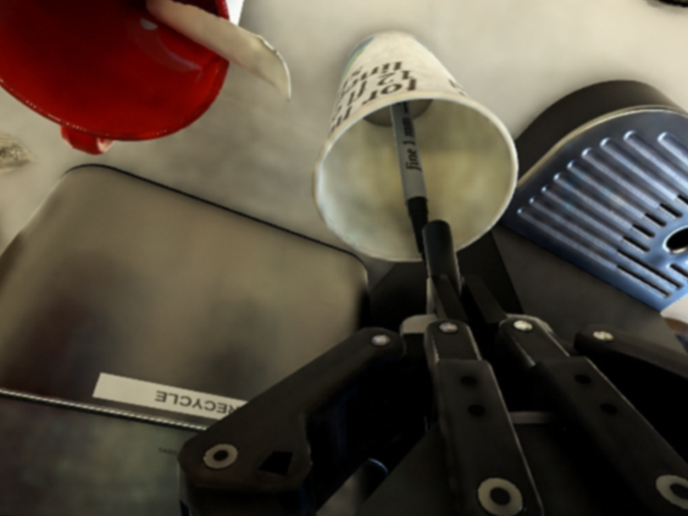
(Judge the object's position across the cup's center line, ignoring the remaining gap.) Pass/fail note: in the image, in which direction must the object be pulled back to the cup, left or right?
Left

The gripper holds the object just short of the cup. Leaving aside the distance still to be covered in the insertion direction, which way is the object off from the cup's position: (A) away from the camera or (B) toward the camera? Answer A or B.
A

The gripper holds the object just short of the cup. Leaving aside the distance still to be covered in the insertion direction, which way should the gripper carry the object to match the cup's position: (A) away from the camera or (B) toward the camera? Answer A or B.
B

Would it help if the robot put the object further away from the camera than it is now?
No

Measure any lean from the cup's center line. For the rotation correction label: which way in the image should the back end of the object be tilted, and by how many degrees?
Right, 3°

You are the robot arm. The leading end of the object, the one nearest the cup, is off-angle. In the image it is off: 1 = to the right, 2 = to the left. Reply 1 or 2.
1
